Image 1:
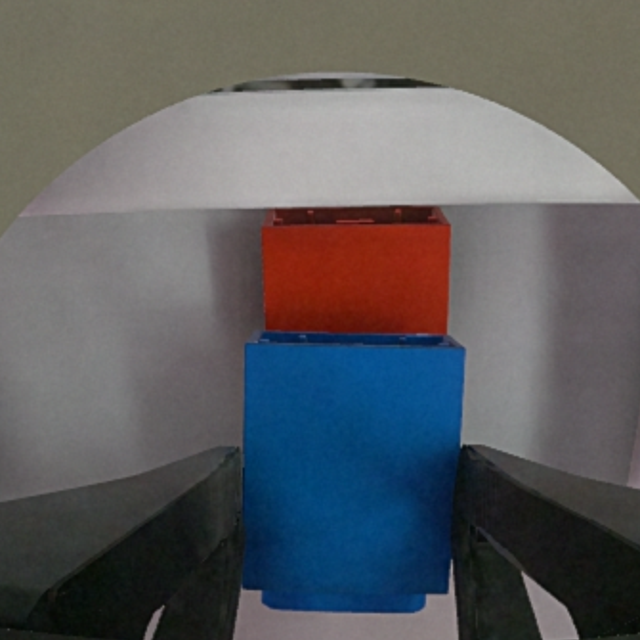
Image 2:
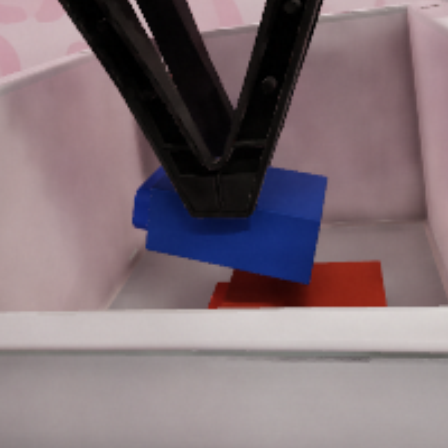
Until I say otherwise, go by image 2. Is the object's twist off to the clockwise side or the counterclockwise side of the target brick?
clockwise
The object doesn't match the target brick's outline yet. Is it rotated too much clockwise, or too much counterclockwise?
It's rotated too much clockwise.
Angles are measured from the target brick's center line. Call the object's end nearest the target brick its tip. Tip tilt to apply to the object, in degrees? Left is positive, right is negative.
-14°
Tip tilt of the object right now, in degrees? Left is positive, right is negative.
+14°
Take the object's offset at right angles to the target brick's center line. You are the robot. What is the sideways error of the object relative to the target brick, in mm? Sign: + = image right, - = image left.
-15 mm
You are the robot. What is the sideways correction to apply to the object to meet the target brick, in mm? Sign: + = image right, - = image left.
+15 mm
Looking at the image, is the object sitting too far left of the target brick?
Yes
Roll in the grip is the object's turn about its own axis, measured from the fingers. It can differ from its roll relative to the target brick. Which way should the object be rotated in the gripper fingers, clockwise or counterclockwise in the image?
Counterclockwise
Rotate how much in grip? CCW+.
+2°
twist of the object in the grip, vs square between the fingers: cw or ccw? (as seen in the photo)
cw
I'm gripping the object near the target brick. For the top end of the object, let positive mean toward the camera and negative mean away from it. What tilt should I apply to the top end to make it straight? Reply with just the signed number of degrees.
-3
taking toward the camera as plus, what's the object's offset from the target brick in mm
-4 mm
